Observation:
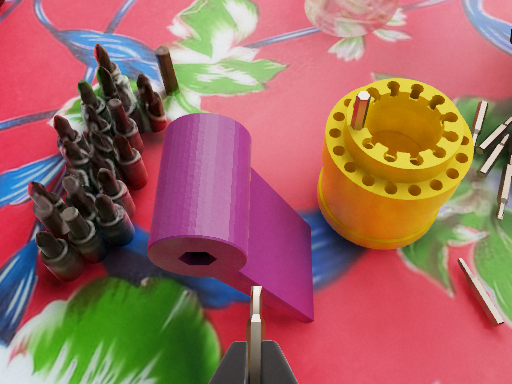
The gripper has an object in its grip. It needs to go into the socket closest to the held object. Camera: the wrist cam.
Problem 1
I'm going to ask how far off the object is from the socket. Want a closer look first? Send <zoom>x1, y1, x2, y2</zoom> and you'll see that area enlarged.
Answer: <zoom>100, 74, 410, 384</zoom>
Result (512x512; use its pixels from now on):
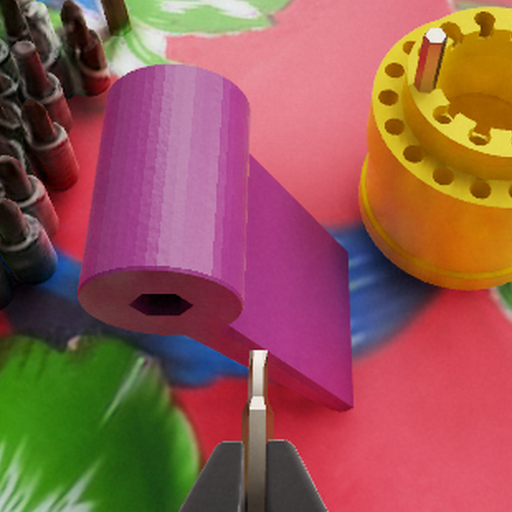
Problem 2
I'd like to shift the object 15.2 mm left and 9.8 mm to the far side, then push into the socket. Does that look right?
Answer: Yes. It's already straight, so go ahead.
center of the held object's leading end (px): (258, 350)
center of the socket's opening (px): (161, 305)
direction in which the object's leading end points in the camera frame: [0.01, -0.87, 0.49]
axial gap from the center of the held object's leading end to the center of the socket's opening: 10.4 mm
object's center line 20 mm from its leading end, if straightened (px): (254, 495)
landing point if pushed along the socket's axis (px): (260, 285)
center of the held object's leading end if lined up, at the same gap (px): (155, 367)
